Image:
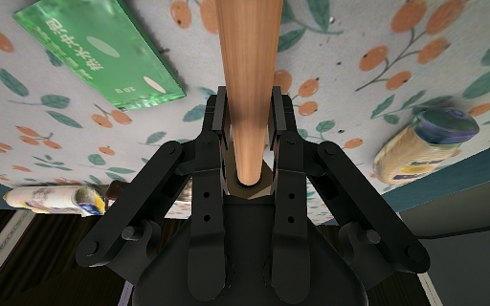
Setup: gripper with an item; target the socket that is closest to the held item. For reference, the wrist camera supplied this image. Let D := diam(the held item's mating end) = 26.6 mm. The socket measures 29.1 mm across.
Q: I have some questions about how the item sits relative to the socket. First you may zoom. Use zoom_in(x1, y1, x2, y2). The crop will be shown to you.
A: zoom_in(200, 120, 300, 220)
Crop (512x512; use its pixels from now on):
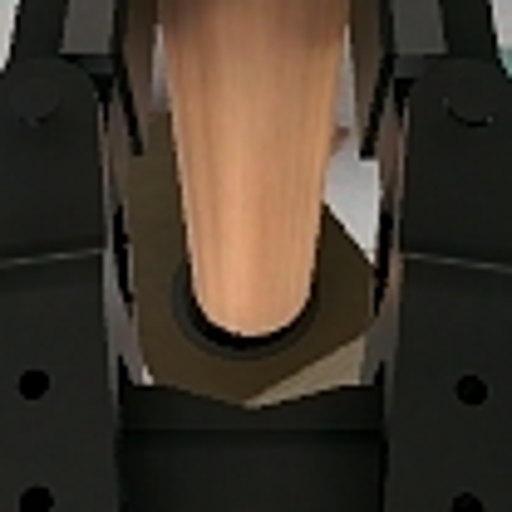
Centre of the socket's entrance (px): (244, 291)
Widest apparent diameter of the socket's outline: 125 px
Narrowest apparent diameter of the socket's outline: 111 px
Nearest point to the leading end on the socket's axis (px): (243, 283)
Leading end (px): (251, 282)
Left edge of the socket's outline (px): (181, 296)
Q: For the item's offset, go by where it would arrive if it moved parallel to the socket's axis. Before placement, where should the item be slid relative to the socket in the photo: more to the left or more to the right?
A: It should be slid more to the left.
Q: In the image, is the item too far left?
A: No
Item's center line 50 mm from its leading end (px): (251, 163)
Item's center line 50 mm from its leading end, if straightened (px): (241, 156)
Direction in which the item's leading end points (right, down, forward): [0.02, 0.54, 0.84]
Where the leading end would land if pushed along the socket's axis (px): (252, 290)
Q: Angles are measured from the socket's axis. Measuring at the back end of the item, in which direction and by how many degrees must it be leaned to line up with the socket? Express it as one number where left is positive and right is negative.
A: +1.9°
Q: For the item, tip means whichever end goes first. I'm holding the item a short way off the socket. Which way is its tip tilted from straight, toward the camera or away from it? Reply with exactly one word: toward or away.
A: away
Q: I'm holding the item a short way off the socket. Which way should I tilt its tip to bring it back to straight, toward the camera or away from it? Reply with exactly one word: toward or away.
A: toward
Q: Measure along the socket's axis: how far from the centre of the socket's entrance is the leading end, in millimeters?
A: Can't tell exactly from this far: roughly 0 to 19 mm. A closer look would settle it.
